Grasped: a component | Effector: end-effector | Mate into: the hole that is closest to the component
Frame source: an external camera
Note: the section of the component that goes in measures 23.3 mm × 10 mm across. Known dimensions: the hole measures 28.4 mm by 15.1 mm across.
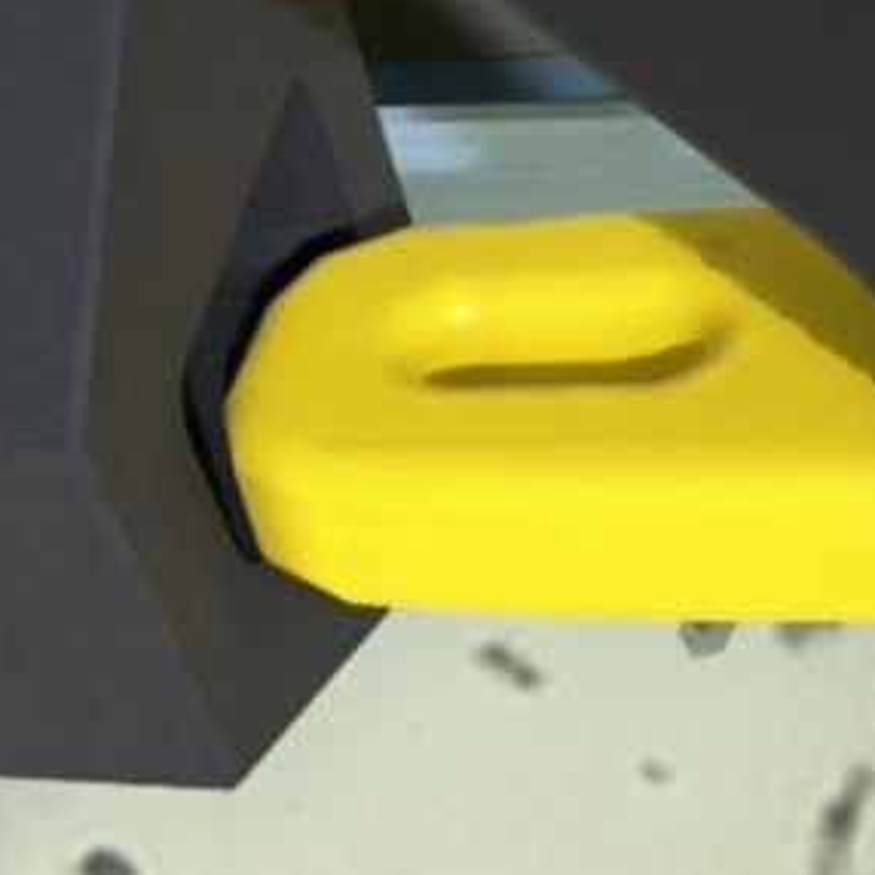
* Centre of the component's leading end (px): [258, 408]
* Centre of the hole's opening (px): [278, 314]
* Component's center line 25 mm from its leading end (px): [716, 402]
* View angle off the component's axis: 68.3 degrees
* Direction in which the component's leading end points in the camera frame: [-0.91, 0.02, 0.41]
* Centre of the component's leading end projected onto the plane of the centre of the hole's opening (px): [251, 408]
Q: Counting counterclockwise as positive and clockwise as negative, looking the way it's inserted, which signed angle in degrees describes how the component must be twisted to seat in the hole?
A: 5.4°
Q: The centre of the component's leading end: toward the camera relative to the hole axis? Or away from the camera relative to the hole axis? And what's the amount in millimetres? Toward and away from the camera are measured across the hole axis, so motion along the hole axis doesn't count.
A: Toward, 5 mm
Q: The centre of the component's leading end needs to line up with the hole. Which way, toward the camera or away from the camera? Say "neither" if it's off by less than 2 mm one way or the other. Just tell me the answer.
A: Away
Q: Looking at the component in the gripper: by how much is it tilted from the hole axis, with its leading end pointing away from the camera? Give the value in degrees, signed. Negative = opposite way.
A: -0.3
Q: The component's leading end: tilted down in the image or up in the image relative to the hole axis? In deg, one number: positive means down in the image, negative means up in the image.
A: -0.4
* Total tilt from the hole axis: 0.5 degrees
